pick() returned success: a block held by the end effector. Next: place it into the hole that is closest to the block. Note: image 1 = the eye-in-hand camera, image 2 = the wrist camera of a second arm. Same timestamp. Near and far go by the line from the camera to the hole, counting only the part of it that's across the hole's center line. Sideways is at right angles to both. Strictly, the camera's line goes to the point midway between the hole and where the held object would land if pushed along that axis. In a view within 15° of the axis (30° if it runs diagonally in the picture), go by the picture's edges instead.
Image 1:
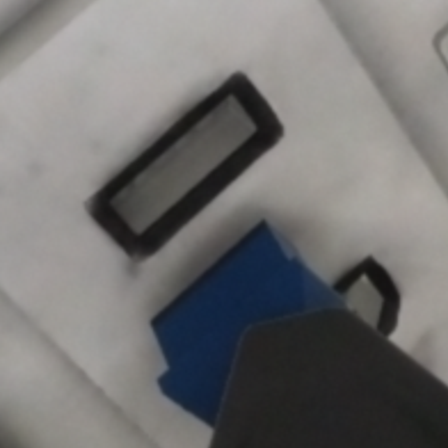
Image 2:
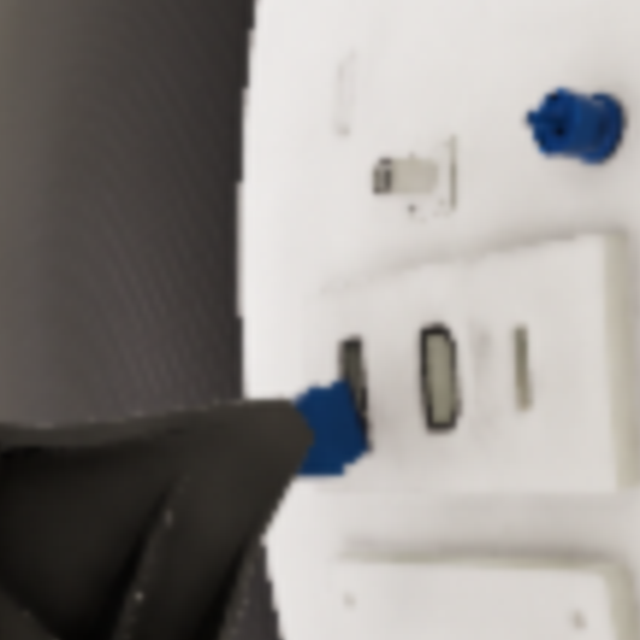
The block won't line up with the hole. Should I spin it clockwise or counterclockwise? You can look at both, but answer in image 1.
Spin it 9° clockwise.
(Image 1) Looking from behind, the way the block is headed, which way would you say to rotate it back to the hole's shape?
Clockwise.
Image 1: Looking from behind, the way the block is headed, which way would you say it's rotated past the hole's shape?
Counterclockwise.
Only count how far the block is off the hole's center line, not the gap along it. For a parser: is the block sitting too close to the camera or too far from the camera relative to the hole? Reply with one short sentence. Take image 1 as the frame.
It is too far from the camera.
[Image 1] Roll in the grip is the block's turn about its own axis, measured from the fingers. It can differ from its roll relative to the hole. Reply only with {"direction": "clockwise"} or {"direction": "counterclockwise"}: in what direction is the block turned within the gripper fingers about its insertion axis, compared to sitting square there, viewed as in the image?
{"direction": "counterclockwise"}
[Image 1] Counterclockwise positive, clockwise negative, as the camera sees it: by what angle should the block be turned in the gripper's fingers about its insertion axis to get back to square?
-8°
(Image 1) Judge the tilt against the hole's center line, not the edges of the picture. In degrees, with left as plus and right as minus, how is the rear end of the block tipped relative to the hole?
+10°
